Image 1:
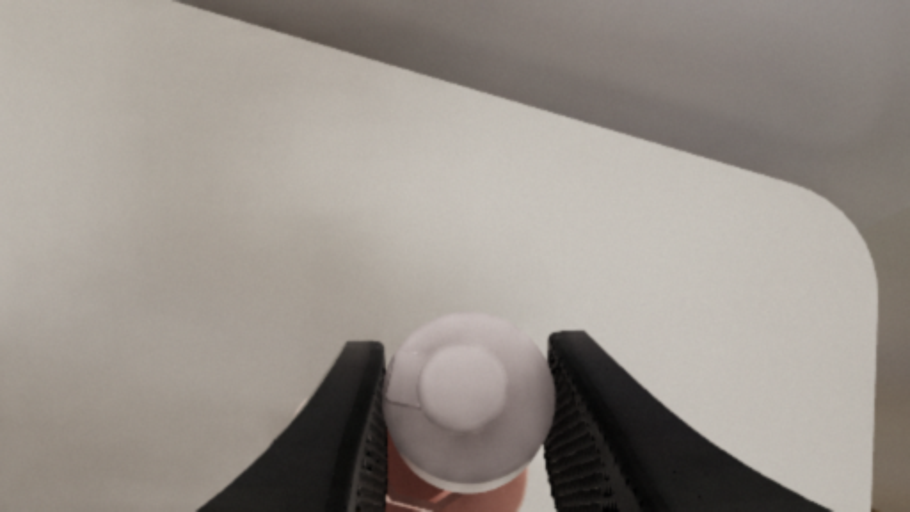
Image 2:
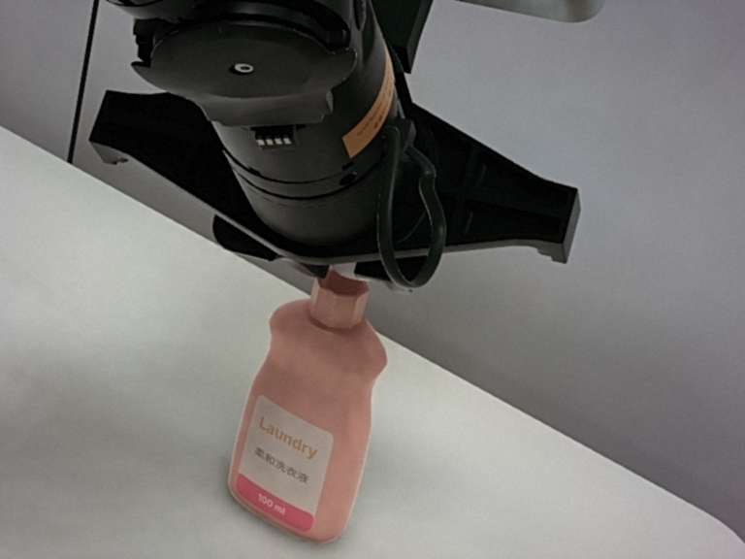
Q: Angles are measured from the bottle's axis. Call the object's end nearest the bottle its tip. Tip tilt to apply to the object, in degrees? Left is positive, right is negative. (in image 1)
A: +10°

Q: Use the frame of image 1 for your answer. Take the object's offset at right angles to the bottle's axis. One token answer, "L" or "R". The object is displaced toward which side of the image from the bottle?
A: R

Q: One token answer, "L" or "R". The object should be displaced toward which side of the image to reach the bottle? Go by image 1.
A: L

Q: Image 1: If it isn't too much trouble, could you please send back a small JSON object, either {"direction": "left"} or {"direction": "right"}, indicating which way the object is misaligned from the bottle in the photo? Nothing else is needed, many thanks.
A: {"direction": "right"}

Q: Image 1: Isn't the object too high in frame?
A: Yes

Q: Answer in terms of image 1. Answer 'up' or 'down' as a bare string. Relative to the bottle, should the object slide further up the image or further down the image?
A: down

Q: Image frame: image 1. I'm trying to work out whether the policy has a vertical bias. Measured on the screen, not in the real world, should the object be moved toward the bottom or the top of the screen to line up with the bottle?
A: Bottom

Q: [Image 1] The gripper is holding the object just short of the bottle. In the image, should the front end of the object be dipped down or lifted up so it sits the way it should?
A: up

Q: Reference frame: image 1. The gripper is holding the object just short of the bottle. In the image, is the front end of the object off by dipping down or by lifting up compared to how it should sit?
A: down
